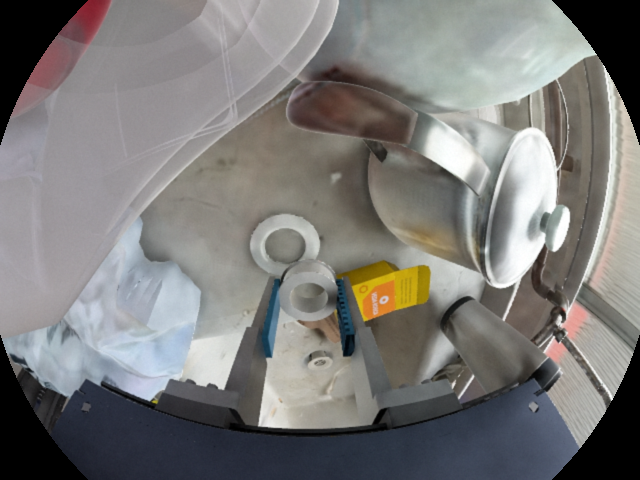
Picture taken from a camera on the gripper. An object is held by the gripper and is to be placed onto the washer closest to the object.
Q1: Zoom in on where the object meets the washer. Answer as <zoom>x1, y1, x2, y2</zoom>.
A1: <zoom>190, 190, 360, 360</zoom>
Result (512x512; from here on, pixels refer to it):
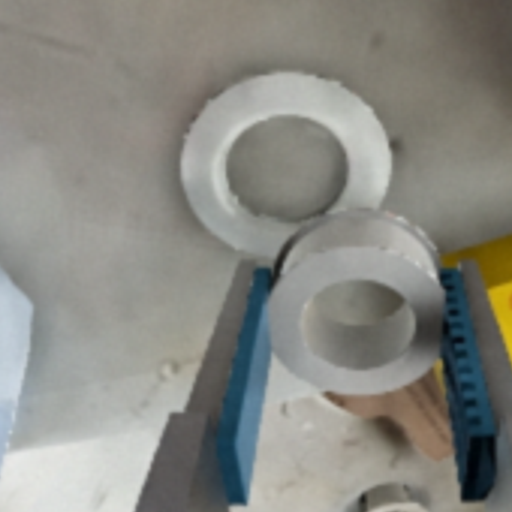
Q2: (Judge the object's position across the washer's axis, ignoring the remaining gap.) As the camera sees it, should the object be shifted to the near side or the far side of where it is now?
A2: the near side
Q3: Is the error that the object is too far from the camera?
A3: Yes
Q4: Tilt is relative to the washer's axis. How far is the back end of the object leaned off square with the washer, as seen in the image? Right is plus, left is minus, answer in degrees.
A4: -9.4°
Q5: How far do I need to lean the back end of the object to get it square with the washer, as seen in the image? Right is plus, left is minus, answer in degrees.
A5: 9.4°
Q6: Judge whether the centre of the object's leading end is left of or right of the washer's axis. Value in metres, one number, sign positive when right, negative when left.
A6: 0.0102
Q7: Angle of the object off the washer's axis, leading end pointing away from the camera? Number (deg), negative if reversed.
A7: 3.0
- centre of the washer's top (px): (286, 170)
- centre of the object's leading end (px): (358, 283)
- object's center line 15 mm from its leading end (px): (357, 325)
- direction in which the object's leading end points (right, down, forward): [-0.03, -0.38, 0.92]
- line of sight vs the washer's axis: 25.3 deg
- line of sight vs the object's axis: 33.3 deg
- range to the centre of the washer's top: 17.0 cm
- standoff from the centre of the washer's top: 0.0331 m
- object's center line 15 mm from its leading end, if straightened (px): (371, 326)
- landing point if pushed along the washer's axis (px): (337, 210)
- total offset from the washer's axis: 0.0173 m
